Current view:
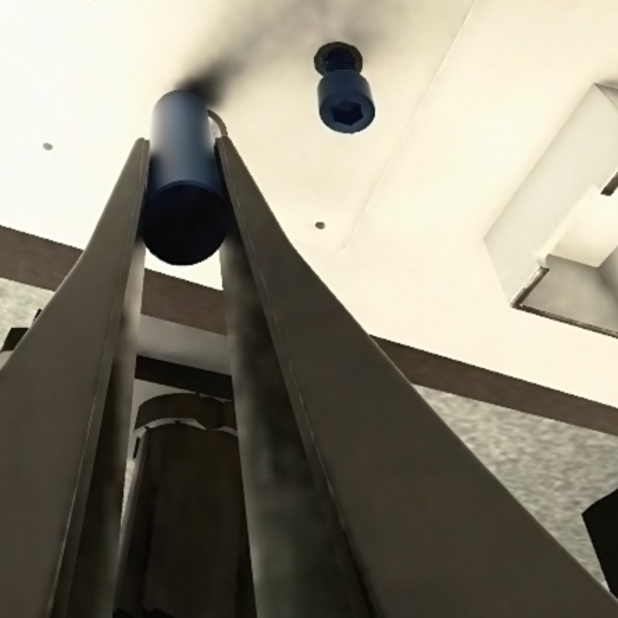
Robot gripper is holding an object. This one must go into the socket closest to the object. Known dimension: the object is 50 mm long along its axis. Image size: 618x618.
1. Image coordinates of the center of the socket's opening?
[192, 133]

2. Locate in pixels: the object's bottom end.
[179, 116]

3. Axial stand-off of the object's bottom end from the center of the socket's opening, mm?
5.0 mm

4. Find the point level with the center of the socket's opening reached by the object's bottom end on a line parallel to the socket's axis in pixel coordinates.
[183, 104]

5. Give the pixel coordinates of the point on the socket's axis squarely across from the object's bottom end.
[189, 146]

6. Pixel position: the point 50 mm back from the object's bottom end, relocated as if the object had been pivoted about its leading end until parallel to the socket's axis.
[126, 304]

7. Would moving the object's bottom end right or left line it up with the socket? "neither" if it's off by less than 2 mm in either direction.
Right

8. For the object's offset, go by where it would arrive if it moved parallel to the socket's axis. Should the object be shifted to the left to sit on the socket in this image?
No

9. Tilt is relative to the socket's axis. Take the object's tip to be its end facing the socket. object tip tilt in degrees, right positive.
-8

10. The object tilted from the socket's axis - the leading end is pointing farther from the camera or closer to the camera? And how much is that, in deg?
Farther, 23 degrees

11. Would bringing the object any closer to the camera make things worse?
Yes

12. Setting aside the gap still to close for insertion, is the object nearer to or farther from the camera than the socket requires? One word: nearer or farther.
nearer

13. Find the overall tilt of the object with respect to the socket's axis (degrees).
24 degrees
